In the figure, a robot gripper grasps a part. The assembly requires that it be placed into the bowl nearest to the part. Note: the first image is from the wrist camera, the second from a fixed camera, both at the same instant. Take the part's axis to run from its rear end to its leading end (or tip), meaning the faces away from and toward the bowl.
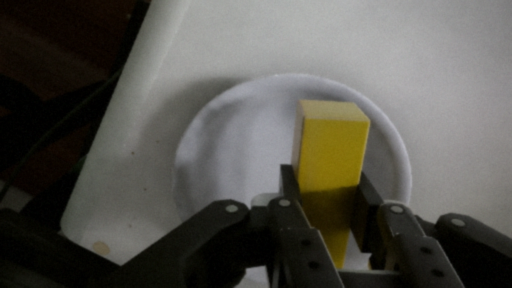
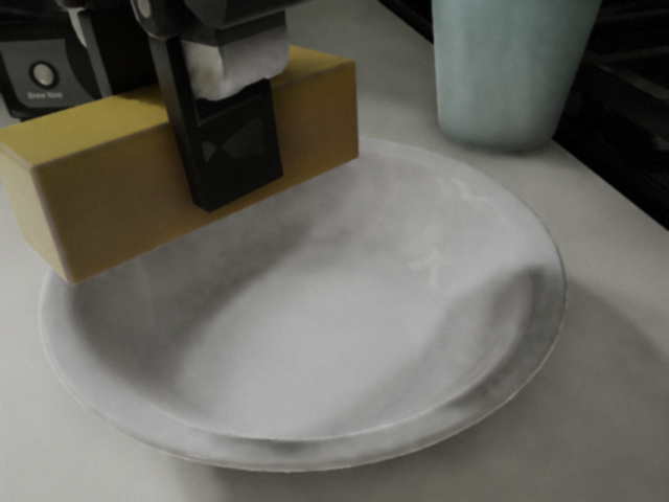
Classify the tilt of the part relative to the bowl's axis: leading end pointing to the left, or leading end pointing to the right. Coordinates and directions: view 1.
left
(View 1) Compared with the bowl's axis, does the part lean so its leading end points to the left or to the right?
left
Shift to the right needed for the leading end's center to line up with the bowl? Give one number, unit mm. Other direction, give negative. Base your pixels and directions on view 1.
-14.9
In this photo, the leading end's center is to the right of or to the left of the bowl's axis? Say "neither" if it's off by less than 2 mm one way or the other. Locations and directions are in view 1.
right
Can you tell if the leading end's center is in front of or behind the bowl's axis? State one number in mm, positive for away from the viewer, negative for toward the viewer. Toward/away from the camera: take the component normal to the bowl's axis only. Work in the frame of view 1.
-17.8
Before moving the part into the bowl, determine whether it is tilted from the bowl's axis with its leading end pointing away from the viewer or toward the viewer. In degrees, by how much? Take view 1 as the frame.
toward, 2°
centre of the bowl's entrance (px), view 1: [288, 193]
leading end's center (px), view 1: [315, 179]
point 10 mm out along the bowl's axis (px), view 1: [288, 201]
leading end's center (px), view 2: [206, 196]
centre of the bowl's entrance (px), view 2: [302, 248]
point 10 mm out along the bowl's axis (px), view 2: [301, 217]
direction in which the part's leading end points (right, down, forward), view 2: [0.06, 0.84, 0.54]
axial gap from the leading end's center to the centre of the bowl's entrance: 19.9 mm
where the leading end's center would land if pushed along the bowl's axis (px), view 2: [217, 260]
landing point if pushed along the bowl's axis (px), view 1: [312, 163]
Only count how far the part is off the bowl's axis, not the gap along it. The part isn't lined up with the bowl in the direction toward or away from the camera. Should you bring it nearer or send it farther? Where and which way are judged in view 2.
Farther
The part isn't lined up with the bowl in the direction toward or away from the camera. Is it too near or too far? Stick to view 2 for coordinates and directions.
Too near
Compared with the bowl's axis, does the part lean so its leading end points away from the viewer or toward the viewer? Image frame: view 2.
toward
